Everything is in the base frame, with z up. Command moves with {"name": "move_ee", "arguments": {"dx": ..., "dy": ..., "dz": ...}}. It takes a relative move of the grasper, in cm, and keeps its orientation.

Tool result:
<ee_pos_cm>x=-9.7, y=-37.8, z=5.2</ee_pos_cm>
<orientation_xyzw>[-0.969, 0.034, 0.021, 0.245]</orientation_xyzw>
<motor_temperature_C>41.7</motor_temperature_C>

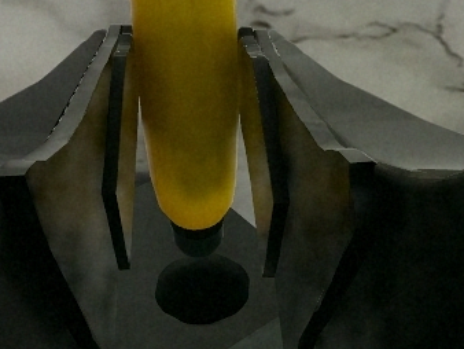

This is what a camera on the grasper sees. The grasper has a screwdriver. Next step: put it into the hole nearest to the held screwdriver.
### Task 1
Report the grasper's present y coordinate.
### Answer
-37.8 cm
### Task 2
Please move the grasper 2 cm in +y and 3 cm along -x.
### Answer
{"name": "move_ee", "arguments": {"dx": -3.0, "dy": 2.0, "dz": 0.0}}
